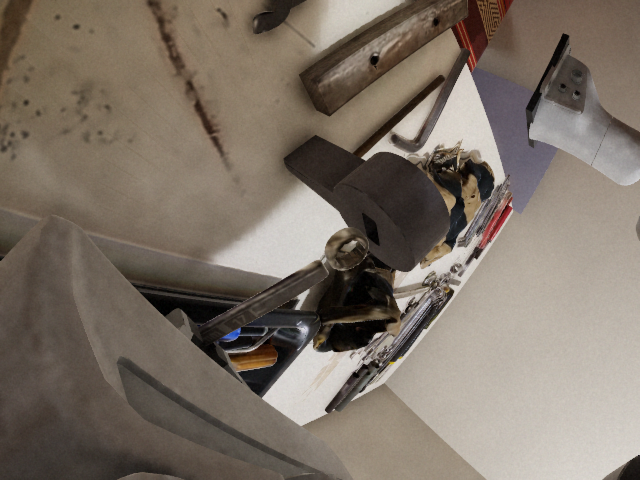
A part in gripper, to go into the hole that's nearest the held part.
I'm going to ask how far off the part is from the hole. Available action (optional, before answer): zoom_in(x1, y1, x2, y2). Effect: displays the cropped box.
zoom_in(210, 170, 440, 400)
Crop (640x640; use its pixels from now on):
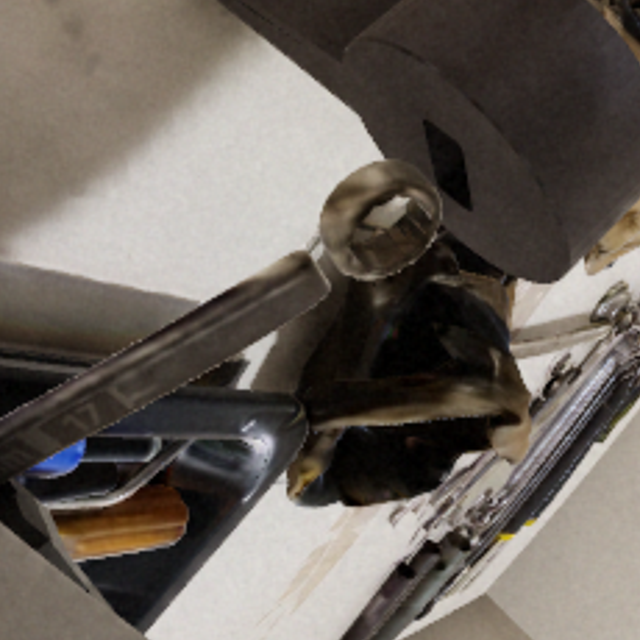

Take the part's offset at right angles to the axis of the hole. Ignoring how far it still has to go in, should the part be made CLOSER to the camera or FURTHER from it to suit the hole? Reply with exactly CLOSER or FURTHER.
FURTHER

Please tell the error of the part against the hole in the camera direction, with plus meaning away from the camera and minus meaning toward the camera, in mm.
-6 mm

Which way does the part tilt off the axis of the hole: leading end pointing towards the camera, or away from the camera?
towards

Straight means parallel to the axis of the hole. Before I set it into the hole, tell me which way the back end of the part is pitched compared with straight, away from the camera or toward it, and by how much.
Away from the camera by 8°

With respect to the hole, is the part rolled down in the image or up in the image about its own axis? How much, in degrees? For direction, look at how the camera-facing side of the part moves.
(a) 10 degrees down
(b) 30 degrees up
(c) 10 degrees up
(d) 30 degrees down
c

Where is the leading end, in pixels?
(432, 187)

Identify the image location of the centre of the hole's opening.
(448, 167)

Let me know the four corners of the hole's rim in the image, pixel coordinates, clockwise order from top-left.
(420, 114), (462, 145), (473, 215), (436, 186)

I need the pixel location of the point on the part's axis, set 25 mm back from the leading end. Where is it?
(312, 261)

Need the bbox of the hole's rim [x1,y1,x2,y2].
[420, 114, 473, 215]

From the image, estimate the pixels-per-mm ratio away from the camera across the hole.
1.8

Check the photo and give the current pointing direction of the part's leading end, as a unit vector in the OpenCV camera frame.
[0.85, -0.52, 0.04]

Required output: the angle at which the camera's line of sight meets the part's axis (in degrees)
80

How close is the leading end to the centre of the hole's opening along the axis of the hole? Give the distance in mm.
7 mm

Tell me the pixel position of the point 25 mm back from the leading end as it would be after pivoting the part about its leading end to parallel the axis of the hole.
(328, 280)

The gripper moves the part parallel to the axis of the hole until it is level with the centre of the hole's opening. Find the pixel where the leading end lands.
(458, 163)
